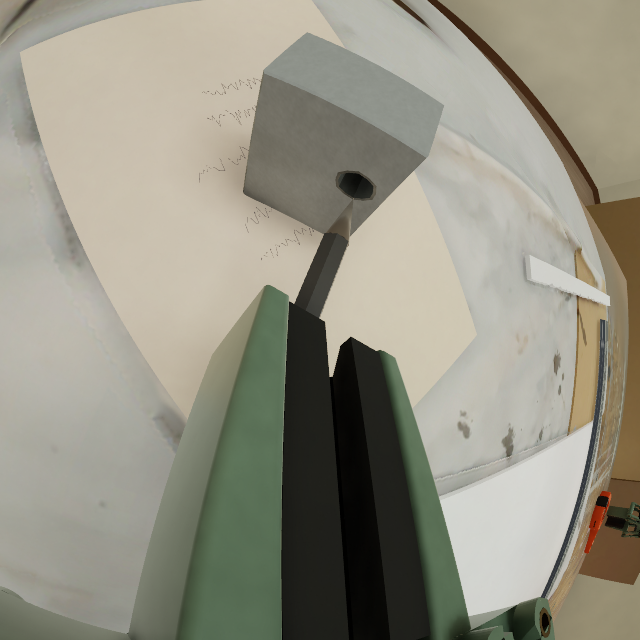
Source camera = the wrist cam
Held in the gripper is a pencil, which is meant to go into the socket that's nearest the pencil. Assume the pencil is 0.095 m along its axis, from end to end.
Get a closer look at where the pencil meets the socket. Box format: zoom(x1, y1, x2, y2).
zoom(280, 160, 450, 330)
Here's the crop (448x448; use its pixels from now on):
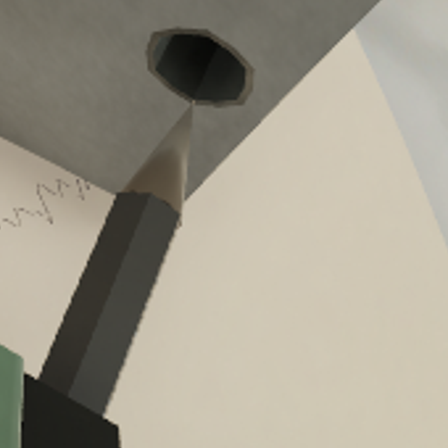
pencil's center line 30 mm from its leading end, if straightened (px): (77, 351)
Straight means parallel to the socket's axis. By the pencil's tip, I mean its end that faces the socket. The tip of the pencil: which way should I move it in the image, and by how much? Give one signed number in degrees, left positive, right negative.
-2.0°
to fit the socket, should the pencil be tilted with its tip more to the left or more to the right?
right
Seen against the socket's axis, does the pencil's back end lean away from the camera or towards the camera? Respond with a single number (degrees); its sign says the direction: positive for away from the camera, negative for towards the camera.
-3.3
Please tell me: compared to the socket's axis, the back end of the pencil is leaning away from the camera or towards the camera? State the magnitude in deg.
towards, 3.3°
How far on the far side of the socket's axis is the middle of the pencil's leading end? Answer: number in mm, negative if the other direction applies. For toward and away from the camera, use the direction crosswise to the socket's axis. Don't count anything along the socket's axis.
1.6
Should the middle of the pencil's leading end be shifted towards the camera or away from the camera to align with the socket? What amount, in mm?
towards, 1.6 mm
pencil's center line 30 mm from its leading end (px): (91, 349)
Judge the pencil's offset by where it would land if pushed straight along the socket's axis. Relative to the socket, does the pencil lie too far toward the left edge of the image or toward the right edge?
It lies too far toward the right edge.
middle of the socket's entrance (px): (199, 68)
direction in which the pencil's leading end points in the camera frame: [0.34, -0.89, 0.31]
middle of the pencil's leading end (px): (193, 101)
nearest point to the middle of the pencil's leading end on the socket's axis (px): (189, 89)
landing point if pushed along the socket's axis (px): (203, 81)
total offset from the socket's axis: 1.8 mm
